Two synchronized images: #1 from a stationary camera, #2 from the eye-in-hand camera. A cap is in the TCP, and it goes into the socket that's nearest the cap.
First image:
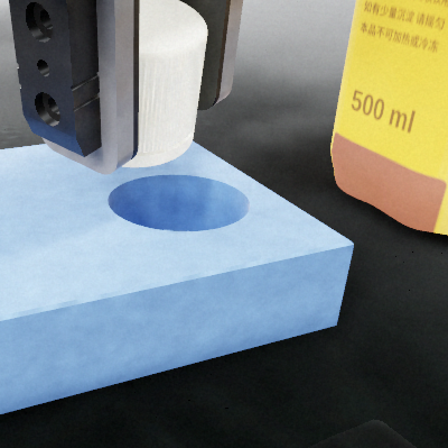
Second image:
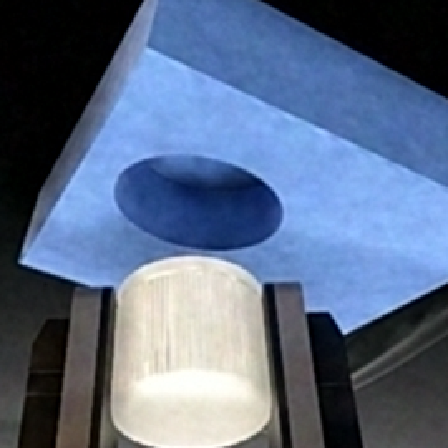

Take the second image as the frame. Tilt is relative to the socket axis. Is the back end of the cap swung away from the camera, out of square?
No

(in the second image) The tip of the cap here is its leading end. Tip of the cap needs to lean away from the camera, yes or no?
No

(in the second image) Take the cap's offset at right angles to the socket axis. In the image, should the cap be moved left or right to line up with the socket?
Left

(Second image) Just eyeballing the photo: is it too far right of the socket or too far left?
It's too far right.

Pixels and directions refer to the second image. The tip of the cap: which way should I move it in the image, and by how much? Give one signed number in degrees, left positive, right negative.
-9°

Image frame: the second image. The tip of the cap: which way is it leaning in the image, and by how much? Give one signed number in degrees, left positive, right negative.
9°

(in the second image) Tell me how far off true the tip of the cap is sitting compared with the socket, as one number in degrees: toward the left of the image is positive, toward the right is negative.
9°

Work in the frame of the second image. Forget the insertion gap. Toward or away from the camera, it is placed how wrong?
Too far away from the camera
